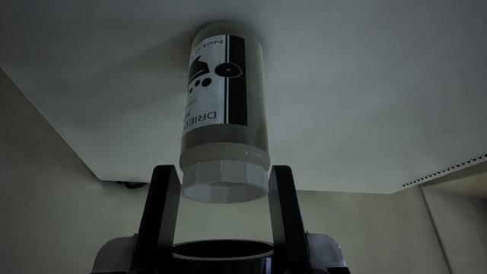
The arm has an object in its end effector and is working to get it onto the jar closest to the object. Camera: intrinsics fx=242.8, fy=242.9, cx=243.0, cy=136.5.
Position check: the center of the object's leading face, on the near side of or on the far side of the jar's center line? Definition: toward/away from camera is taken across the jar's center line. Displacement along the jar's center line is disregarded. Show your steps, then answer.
Leading end at (223, 247), jar at (224, 194)
Gap along the axis ≈ 22.0 mm
Pushed straight on, it lands at (224, 188)
Its miss has a component of 5.4 px to the near side
Scale that way ≈ 0.62 px/mm
Offset = 5.4 / 0.62 = 8.7 mm
=> near side

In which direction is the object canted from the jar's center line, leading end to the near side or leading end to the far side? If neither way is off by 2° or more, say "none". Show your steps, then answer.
If it were straight, the object would be seen about 87° from end-on
It's seen about 99° from end-on
Its tail end leans 99 - 87 = 12° to the far side, so its leading end points to the near side
=> near side
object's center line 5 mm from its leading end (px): (222, 262)
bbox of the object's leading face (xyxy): [159, 238, 283, 260]
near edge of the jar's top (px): (225, 180)
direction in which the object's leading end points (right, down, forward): [0.00, -0.96, 0.26]
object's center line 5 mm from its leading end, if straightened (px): (222, 262)
